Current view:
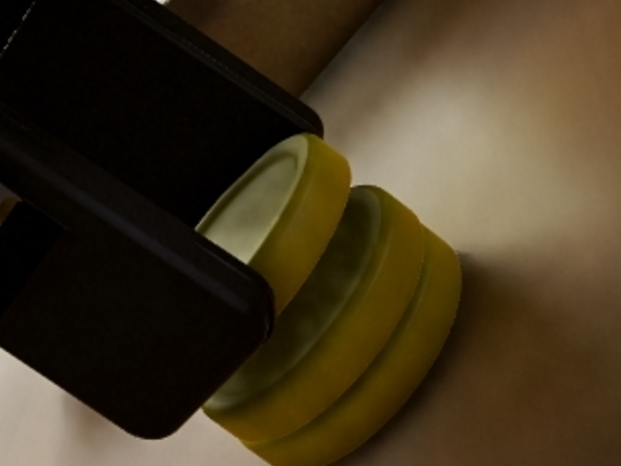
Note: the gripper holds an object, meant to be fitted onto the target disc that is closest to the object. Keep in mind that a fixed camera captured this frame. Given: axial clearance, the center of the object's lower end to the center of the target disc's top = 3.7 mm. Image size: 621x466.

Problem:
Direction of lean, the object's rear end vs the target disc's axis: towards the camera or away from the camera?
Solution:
Away
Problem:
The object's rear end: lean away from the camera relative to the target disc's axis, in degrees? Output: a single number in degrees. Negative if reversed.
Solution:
4
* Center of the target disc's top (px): [284, 296]
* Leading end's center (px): [258, 274]
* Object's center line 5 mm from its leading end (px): [222, 248]
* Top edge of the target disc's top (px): [373, 180]
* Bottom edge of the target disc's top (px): [196, 408]
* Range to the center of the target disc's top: 13.8 cm
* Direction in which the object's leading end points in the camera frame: [0.81, 0.59, 0.06]
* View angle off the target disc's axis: 69 degrees
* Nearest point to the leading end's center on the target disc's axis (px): [258, 276]
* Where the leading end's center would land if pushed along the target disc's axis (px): [284, 293]
